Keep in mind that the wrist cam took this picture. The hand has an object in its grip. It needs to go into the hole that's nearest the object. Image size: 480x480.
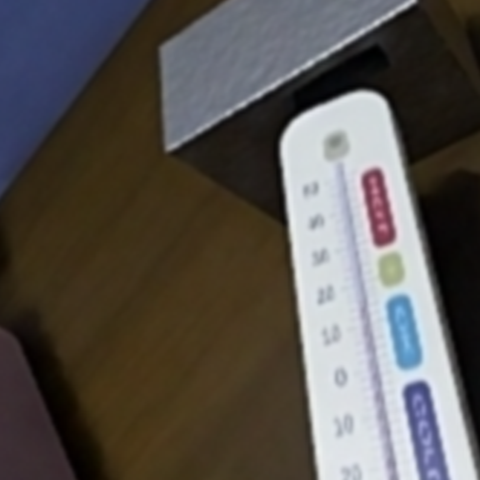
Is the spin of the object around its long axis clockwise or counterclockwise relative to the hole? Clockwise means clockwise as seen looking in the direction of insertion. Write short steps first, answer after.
Across its leading end, its midline runs from (299, 125) to (370, 96)
Matched to the hole, that would run from (302, 129) to (367, 92)
So it's rolled about 10° clockwise
Answer: Clockwise
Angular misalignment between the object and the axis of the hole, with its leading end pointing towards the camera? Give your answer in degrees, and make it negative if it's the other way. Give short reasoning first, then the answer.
Leading end at (334, 111)
50 mm back along its center line: (362, 267)
If it were straight, that would be at (367, 273)
The difference has a component of 6.9 px closer to the camera
At about 1.97 px/mm, that's 6.9 / 1.97 = 3.5 mm
Its rear end leans asin(3.5 / 50) = 4° that way, so its leading end points farther from the camera
Answer: -4
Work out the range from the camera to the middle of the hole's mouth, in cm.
18.4 cm
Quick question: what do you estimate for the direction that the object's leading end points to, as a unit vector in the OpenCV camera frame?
[-0.15, -0.85, 0.51]
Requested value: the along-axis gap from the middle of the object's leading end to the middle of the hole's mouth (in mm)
10.3 mm
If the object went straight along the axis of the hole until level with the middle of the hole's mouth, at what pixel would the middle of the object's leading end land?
(328, 83)
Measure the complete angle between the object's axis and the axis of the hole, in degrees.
4 degrees
